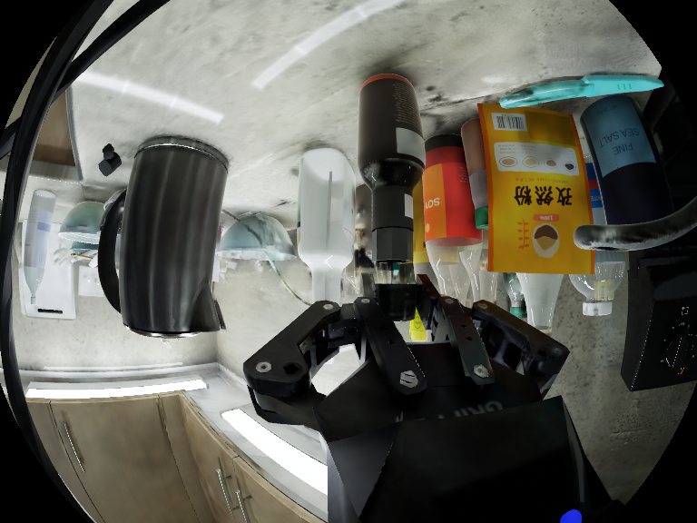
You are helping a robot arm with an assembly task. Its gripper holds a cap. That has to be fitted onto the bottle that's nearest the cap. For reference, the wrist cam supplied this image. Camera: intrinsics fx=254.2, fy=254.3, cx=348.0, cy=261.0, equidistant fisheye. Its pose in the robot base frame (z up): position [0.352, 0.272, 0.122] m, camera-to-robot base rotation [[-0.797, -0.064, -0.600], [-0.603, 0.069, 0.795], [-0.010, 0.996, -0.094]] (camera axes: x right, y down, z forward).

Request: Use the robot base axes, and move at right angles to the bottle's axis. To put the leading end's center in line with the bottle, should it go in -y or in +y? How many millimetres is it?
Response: 0.2 mm -y

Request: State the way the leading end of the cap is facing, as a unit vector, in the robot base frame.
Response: [0.01, -0.02, -1.00]

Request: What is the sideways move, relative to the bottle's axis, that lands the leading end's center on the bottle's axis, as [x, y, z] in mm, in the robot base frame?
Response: [-0.1, -0.2, 0.0]

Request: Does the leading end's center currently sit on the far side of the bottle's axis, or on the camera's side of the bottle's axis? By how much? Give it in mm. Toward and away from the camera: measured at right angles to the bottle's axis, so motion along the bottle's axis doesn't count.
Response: Unclear from this view: probably between 16.0 mm to the camera's side and 14.0 mm to the far side. I'd look again from closer, or from another side.

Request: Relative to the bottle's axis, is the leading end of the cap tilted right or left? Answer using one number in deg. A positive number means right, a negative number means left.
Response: 0

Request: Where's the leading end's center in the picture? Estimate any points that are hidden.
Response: x=392, y=283

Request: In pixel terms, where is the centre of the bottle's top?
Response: x=392, y=261

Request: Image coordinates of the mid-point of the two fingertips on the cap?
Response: x=392, y=287

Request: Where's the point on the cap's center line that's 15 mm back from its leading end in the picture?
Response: x=392, y=305

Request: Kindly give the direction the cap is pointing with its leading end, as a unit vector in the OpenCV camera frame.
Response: [0.01, -1.00, 0.07]

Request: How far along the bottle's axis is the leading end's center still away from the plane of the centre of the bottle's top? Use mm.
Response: 15.3 mm

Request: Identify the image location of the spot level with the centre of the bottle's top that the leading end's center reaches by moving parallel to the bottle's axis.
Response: x=392, y=261

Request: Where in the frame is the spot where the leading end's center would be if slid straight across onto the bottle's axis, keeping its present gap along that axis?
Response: x=392, y=283

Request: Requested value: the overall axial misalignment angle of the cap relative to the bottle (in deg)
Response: 1
